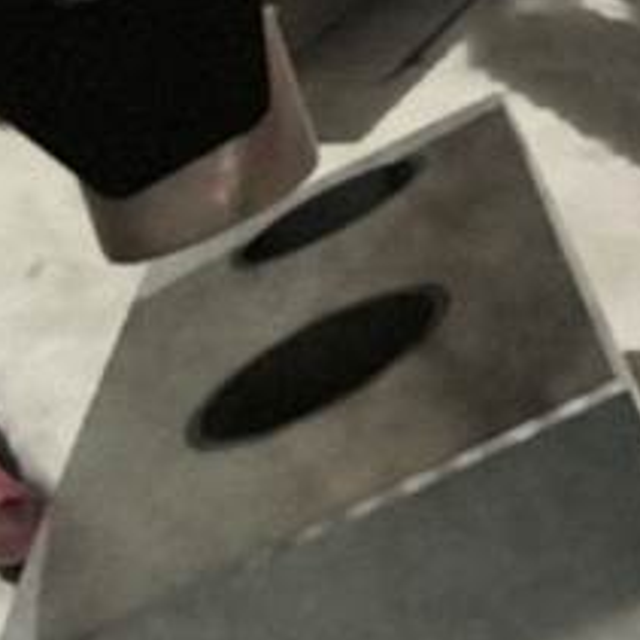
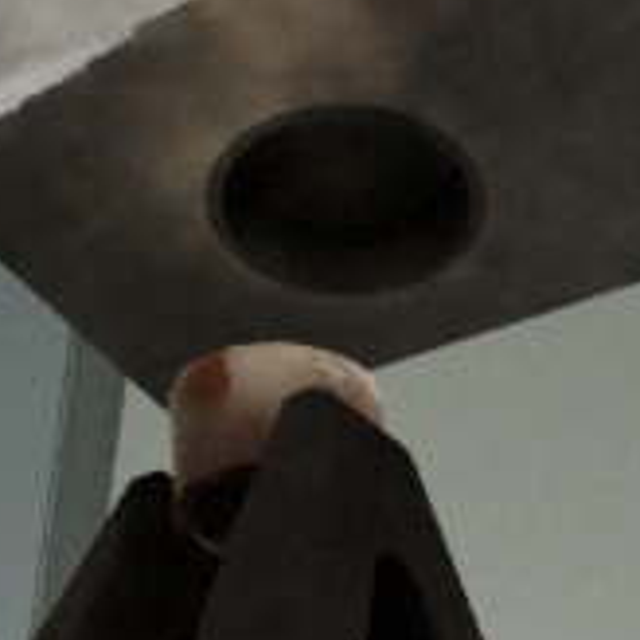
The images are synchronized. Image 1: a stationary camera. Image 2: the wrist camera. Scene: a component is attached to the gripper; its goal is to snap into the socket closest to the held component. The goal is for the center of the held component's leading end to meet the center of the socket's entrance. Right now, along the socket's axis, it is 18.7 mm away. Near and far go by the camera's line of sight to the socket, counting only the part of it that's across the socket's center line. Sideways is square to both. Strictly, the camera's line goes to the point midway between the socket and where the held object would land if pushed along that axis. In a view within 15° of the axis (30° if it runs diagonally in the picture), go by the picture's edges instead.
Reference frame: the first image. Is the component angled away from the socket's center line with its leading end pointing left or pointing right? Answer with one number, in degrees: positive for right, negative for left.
-3.5
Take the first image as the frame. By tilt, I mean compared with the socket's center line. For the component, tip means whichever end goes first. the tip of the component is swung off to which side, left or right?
left
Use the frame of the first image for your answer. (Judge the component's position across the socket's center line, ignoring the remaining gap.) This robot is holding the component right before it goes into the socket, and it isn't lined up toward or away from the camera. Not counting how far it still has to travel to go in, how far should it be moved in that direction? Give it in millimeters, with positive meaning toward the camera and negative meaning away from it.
-8.2 mm
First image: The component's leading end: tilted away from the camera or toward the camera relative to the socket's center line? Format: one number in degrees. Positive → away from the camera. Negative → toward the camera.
1.9
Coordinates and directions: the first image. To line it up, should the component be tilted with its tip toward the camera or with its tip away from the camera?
Tilt it 1.9° with its tip toward the camera.
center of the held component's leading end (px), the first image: [214, 209]
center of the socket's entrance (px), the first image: [315, 363]
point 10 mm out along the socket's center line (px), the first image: [264, 271]
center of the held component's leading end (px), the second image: [275, 397]
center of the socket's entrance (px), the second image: [346, 207]
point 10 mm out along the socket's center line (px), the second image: [350, 291]
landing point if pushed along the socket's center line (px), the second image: [273, 238]
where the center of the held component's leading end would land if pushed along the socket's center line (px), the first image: [317, 396]
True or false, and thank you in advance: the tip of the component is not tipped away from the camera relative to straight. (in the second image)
True
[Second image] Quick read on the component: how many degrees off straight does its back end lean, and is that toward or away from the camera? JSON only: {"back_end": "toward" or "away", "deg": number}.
{"back_end": "away", "deg": 3.9}
